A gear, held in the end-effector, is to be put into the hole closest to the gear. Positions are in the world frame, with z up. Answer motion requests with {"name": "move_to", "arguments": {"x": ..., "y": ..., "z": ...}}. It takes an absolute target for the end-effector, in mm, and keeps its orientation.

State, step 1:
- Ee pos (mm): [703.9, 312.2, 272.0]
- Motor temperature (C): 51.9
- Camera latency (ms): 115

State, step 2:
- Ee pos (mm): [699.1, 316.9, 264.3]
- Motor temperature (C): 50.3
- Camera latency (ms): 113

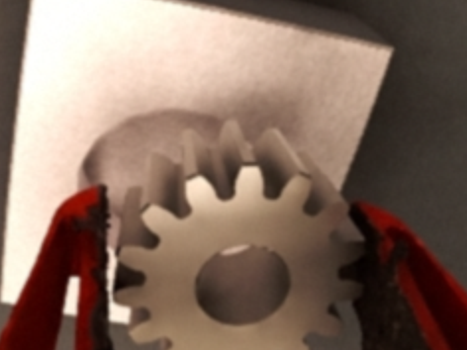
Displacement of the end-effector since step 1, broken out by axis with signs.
[-4.8, 4.7, -7.7]
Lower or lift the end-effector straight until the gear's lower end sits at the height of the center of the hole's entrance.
{"name": "move_to", "arguments": {"x": 699.1, "y": 316.9, "z": 243.0}}
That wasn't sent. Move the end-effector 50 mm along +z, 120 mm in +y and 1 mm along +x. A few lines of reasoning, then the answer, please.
Now at [699.1, 316.9, 264.3]
Move by [1.0, 120.0, 50.0]
x: 699.1 + 1.0 = 700.1
y: 316.9 + 120.0 = 436.9
z: 264.3 + 50.0 = 314.3
=> {"name": "move_to", "arguments": {"x": 700.1, "y": 436.9, "z": 314.3}}
